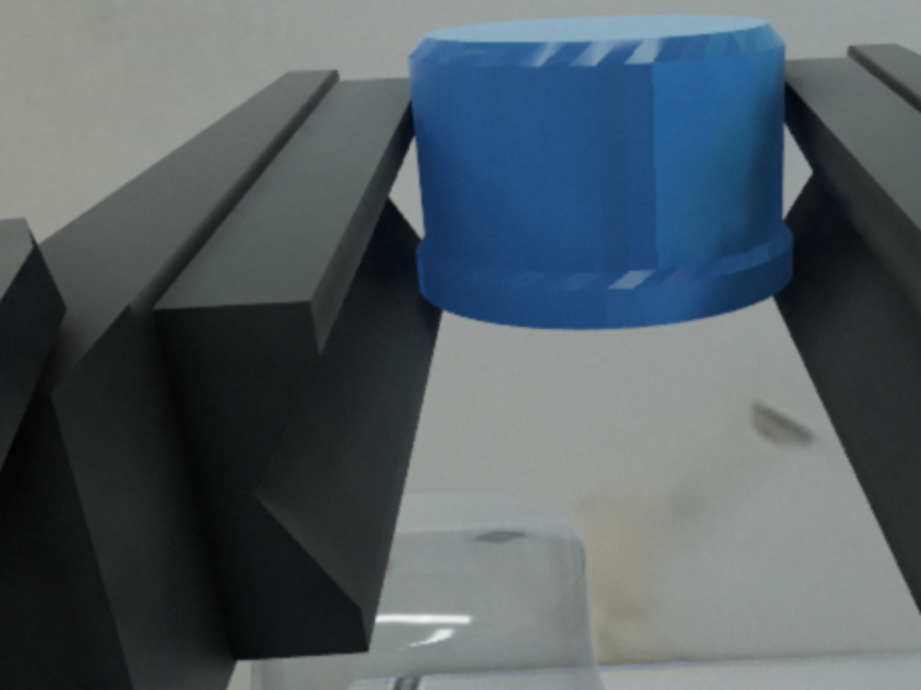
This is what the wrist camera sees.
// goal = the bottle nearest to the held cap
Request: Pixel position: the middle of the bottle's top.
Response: [415, 557]
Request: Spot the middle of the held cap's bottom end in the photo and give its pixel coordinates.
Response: [605, 273]
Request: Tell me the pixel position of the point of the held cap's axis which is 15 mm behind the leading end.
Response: [598, 100]
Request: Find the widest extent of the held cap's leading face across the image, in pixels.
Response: 373
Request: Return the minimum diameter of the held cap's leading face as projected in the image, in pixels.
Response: 101
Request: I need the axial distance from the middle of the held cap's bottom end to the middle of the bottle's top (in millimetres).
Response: 17
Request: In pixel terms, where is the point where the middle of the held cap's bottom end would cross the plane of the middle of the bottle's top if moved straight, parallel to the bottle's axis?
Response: [613, 453]
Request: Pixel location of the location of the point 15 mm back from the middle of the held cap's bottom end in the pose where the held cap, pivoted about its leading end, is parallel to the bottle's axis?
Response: [598, 99]
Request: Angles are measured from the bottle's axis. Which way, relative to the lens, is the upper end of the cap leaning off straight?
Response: Toward the lens
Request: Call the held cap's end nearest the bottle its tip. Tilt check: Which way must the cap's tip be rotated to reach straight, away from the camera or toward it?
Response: The tip must be rotated 3° toward the camera.
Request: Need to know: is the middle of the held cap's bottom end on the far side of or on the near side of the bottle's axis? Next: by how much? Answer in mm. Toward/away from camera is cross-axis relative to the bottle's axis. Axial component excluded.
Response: 19 mm to the far side
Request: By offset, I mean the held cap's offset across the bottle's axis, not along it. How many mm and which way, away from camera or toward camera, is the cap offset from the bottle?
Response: 19 mm away from the camera.
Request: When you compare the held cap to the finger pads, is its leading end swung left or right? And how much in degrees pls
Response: 0 degrees
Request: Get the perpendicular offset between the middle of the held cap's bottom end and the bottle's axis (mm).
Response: 26
